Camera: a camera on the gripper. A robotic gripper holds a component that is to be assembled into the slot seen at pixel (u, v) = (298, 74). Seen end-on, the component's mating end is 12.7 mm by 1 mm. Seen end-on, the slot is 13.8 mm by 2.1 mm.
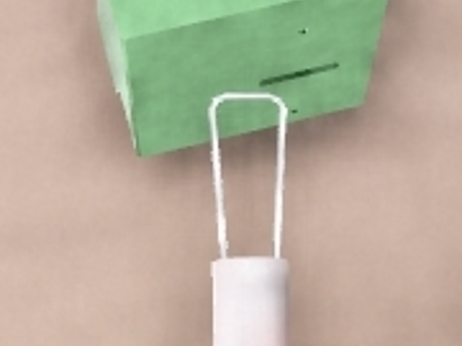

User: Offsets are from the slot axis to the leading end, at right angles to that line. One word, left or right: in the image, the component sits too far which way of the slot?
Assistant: left
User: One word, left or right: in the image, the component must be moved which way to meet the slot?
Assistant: right
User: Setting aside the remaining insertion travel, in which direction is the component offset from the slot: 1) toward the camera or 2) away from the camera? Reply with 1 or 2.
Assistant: 1
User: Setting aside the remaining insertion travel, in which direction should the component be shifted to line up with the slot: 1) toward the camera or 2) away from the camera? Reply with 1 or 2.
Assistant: 2
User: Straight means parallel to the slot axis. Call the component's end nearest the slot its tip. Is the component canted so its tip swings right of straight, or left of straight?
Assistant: Right
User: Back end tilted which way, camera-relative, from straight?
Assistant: Away from the camera.
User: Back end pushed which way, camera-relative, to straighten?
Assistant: Toward the camera.
